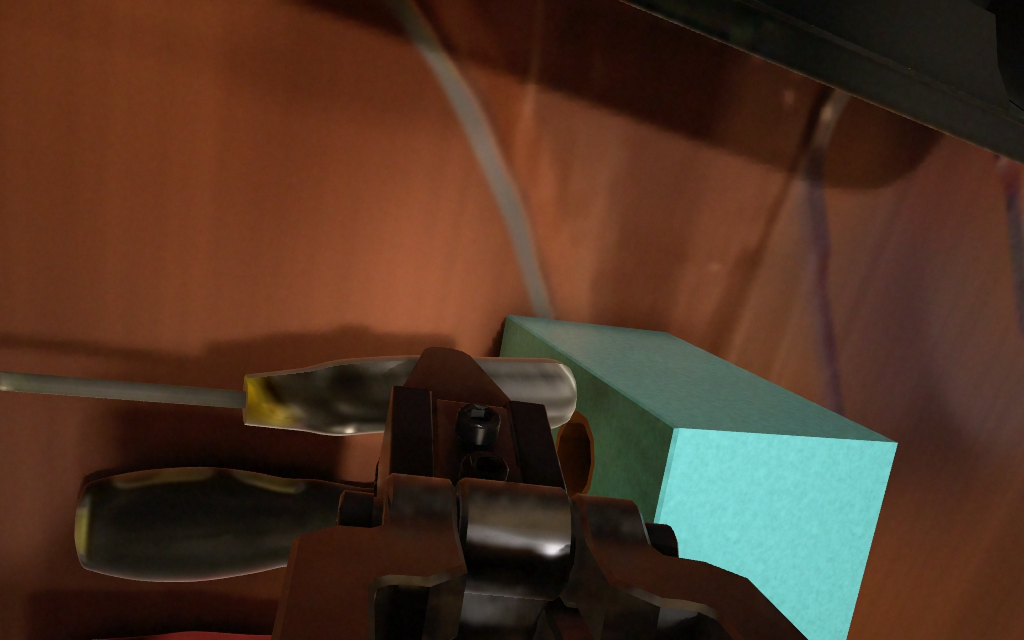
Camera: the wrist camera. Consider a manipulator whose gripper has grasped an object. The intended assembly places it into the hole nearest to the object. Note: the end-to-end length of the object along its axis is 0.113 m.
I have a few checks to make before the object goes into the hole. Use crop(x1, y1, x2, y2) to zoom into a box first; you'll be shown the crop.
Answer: crop(340, 130, 780, 570)
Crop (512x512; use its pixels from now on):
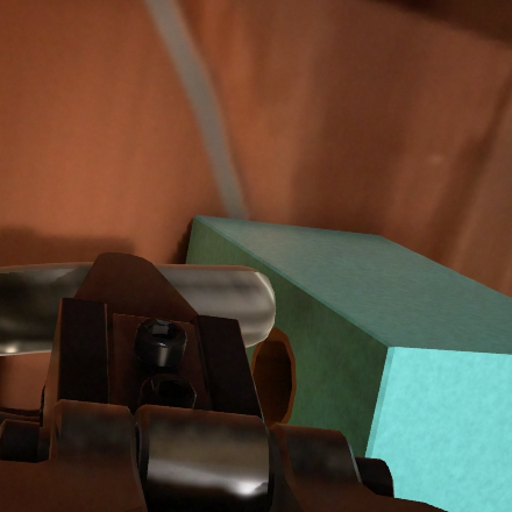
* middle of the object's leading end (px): (264, 307)
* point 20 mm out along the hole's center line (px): (156, 376)

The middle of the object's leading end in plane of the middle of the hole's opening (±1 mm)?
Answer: no

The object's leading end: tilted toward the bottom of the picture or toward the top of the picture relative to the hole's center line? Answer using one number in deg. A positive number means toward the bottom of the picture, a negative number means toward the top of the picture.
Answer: -4

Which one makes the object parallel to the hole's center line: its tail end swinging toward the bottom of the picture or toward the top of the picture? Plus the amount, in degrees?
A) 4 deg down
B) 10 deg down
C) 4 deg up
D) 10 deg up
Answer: C
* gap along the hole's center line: 7.1 mm
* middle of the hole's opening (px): (271, 382)
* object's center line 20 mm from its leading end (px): (141, 305)

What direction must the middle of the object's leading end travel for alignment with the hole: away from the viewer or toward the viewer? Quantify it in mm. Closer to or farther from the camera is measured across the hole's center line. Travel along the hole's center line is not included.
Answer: 10.8 mm away

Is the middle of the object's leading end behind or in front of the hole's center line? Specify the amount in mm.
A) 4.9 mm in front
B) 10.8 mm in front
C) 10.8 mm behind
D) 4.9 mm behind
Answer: B
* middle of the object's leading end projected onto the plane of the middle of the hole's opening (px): (305, 310)
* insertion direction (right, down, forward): [0.93, 0.10, 0.36]
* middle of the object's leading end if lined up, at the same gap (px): (231, 380)
